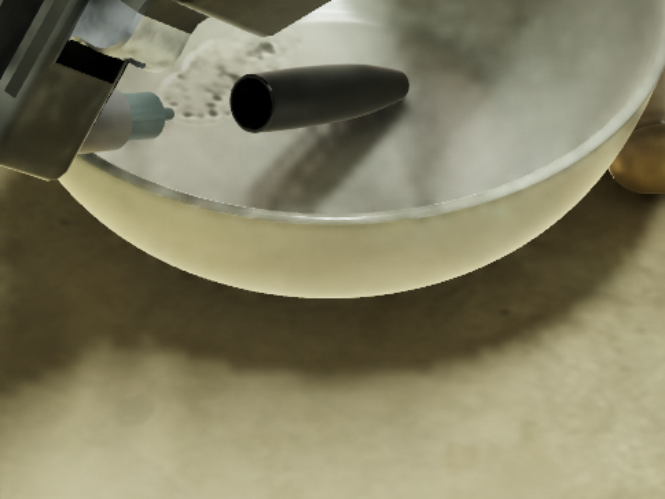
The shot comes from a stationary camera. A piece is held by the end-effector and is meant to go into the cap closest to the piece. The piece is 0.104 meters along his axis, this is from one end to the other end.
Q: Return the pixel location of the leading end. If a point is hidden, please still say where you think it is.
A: (172, 113)

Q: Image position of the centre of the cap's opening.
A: (251, 103)

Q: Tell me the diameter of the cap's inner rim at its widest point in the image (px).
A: 52 px

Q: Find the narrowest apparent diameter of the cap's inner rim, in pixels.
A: 40 px

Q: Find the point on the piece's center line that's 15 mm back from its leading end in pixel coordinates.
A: (116, 118)

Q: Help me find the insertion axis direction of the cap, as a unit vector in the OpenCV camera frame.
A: [0.59, -0.12, 0.80]

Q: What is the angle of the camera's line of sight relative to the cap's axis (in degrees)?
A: 40.1°

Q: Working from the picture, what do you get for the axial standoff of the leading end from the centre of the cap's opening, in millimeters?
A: 30 mm

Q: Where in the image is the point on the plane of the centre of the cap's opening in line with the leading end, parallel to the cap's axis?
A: (271, 100)

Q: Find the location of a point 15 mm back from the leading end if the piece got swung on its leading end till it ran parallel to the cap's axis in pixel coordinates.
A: (121, 120)

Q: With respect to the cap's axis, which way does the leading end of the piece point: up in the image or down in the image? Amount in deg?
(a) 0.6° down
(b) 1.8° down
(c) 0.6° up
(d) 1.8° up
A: b

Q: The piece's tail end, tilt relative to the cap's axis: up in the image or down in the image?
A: Up

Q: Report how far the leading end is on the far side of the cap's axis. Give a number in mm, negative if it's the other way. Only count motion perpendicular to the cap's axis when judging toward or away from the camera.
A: -5

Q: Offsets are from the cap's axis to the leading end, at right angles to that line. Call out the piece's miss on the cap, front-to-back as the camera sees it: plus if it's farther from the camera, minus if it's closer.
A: -5 mm

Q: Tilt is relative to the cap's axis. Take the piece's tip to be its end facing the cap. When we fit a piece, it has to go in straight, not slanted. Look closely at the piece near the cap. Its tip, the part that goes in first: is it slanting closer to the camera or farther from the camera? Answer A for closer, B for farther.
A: A

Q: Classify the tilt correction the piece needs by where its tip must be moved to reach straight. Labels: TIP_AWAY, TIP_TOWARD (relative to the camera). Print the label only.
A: TIP_AWAY
